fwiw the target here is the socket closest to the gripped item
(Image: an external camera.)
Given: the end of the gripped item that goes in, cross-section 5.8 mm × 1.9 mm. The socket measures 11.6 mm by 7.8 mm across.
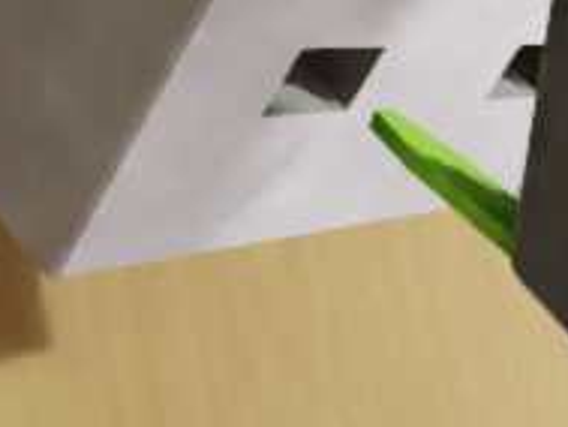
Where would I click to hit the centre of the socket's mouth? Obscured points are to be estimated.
[325, 81]
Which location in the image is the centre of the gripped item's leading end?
[378, 117]
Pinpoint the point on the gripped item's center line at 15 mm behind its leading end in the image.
[490, 207]
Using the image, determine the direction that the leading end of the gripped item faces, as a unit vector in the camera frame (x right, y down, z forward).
[-0.74, -0.55, 0.38]
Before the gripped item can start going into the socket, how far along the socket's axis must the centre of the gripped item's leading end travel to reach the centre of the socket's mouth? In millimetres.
4 mm
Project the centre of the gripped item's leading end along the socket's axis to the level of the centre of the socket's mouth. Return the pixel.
[354, 92]
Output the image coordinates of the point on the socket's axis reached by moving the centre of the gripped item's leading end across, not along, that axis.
[350, 107]
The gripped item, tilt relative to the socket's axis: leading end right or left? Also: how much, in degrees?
Left, 5.7°
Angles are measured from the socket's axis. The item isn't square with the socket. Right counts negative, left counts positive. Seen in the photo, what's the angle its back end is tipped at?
-5.7°
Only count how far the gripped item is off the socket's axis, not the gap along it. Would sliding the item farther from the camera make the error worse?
Yes
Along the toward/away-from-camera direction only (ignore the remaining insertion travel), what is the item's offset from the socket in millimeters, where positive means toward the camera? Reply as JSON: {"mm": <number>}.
{"mm": -5}
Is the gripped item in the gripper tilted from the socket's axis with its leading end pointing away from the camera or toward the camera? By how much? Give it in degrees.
Away, 4.2°
